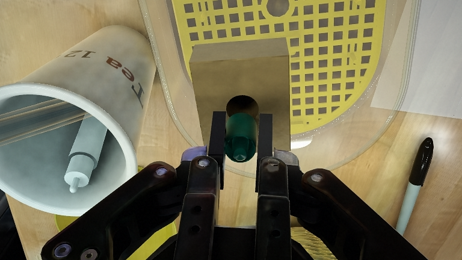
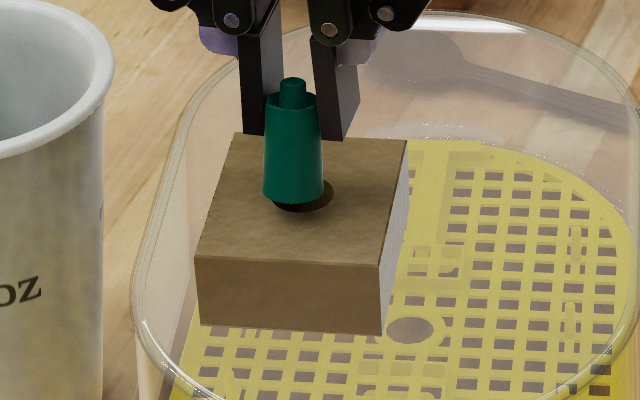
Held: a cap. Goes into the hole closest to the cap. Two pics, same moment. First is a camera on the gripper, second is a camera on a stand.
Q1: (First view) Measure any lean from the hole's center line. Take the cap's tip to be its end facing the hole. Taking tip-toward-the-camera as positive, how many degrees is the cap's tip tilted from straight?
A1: -12 degrees

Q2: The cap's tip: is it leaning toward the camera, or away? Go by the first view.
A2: away

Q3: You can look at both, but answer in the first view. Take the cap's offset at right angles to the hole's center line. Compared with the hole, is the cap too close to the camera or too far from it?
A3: Too far
